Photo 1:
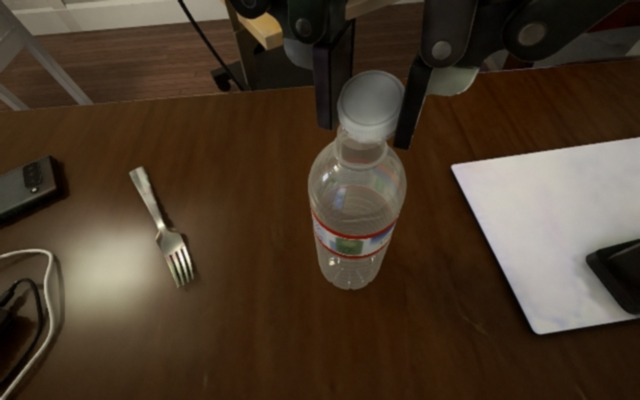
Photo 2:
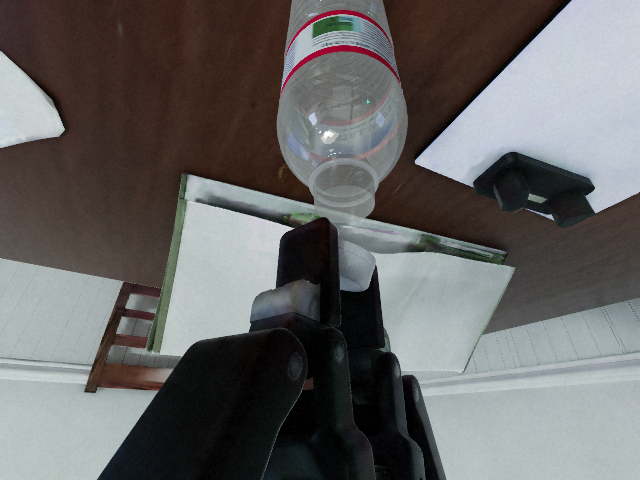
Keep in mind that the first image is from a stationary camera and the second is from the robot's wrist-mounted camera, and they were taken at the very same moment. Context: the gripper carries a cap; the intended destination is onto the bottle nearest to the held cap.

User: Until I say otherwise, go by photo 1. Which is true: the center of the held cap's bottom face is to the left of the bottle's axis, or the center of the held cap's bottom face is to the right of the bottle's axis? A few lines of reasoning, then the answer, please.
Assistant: Leading end at [371, 114], bottle at [361, 131]
Gap along the axis ≈ 17.4 mm
Pushed straight on, it lands at [368, 142]
Its miss has a component of 7.7 px right
Scale that way ≈ 2.02 px/mm
Offset = 7.7 / 2.02 = 3.8 mm
Final answer: Right
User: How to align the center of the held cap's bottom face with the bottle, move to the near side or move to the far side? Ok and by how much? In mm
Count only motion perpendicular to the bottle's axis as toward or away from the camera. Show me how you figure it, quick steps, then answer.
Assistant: Photo 1: leading end at [371, 114], bottle at [361, 131]
Photo 2: leading end at [340, 252], bottle at [344, 205]
Let g be the gap along the axis, d the offset away from photo 1's camera, and s the offset to the right in photo 1
s ≈ 3.8 mm
In photo 1 it looks 7.8 mm out along the axis: 0.72 g + 0.7 d - 0.01 s = 7.8
In photo 2 it looks 18.2 mm out along the axis: 0.78 g - 0.42 d + 0.46 s = 18.2
Solving: g = 17.5 mm, d = -6.8 mm
Final answer: 6.8 mm to the far side
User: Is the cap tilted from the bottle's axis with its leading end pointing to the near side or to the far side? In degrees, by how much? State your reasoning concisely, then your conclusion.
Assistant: If it were straight, the cap would be seen about 49° from end-on
It's seen about 30° from end-on
Its tail end leans 49 - 30 = 19° to the near side, so its leading end points to the far side
Final answer: 19° to the far side
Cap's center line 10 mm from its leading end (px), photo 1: [371, 101]
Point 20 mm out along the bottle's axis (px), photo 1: [364, 98]
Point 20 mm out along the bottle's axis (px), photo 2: [346, 248]
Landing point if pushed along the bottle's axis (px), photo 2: [339, 216]
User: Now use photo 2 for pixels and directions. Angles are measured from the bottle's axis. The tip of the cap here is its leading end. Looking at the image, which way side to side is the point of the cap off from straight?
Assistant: Right
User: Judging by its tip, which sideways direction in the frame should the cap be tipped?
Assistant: Left
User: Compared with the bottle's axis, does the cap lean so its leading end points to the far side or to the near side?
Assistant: Near side
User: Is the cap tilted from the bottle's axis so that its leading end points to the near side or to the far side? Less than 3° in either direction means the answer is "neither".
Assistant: Near side
